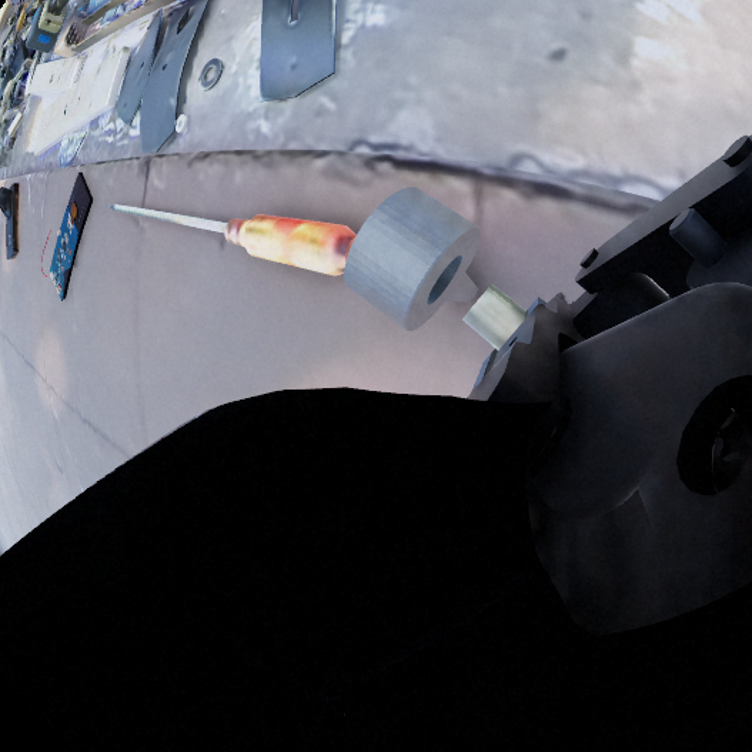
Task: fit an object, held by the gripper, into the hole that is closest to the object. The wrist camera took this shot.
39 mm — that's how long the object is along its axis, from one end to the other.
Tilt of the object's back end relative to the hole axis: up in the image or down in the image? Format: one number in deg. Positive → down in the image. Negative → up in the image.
5
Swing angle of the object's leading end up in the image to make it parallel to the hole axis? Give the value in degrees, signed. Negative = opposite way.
-5
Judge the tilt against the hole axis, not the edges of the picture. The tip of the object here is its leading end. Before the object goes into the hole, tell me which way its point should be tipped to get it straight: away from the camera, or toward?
Away
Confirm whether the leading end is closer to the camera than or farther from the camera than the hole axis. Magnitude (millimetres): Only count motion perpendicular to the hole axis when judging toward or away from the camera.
1.8 mm closer
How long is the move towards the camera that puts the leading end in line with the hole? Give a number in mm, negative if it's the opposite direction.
-1.8
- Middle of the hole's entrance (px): (444, 280)
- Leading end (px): (476, 301)
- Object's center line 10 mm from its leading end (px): (499, 320)
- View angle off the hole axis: 76°
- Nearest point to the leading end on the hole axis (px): (477, 302)
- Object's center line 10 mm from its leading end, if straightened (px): (500, 317)
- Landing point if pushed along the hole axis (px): (444, 278)
